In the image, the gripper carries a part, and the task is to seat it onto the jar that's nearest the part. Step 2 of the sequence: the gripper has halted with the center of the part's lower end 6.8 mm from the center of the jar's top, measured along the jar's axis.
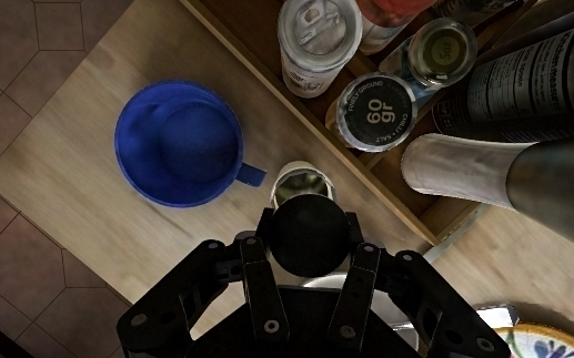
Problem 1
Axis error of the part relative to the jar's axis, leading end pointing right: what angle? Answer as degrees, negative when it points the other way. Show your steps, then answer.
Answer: Leading end at [309, 231]
10 mm back along its center line: [309, 234]
If it were straight, that would be at [310, 236]
The difference has a component of 0.5 px left
At about 1.61 px/mm, that's 0.5 / 1.61 = 0.3 mm
Its back end leans asin(0.3 / 10) = 2° that way, so its leading end points right
So: +2
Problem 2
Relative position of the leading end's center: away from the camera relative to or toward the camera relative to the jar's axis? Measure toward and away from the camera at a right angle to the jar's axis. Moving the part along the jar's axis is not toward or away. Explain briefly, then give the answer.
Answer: Leading end at [309, 231], jar at [304, 204]
Gap along the axis ≈ 6.8 mm
Pushed straight on, it lands at [308, 228]
Its miss has a component of 24.4 px away from the camera
Scale that way ≈ 1.44 px/mm
Offset = 24.4 / 1.44 = 16.9 mm
So: Away
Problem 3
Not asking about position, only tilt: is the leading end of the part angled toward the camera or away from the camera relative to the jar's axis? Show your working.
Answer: If it were straight, the part would be seen about 18° from end-on
It's seen about 11° from end-on
Its back end leans 18 - 11 = 7° toward the camera, so its leading end points away from the camera
So: Away
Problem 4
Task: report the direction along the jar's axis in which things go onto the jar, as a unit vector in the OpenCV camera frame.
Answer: [-0.02, -0.13, 0.99]
